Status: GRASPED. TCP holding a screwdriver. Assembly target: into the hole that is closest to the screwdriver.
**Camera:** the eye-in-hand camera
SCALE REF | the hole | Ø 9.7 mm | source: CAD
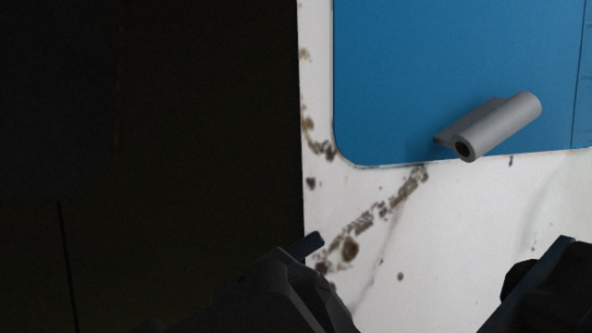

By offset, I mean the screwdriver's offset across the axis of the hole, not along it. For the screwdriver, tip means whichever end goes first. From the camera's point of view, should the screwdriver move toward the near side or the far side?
Toward the near side.
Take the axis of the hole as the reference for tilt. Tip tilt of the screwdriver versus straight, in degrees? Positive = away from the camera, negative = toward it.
-12°
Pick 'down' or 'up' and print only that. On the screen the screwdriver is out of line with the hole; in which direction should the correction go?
down
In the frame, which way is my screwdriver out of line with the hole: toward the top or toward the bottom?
top
